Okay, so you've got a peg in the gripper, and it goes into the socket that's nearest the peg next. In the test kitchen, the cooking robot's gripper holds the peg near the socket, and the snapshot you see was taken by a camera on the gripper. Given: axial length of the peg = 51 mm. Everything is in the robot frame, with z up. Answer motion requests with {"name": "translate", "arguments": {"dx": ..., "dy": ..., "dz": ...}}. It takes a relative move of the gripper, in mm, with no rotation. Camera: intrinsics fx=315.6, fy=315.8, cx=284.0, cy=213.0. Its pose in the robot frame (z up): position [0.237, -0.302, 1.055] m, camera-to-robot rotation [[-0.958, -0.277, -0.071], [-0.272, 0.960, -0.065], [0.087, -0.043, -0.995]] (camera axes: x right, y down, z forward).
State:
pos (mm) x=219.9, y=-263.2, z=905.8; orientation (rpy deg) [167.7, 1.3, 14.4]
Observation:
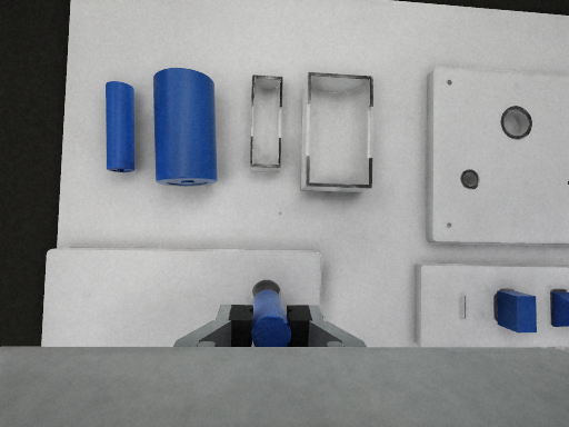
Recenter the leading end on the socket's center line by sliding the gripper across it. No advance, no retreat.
{"name": "translate", "arguments": {"dx": 1.6, "dy": -3.7, "dz": 0.0}}
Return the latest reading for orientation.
[167.7, 1.3, 14.4]
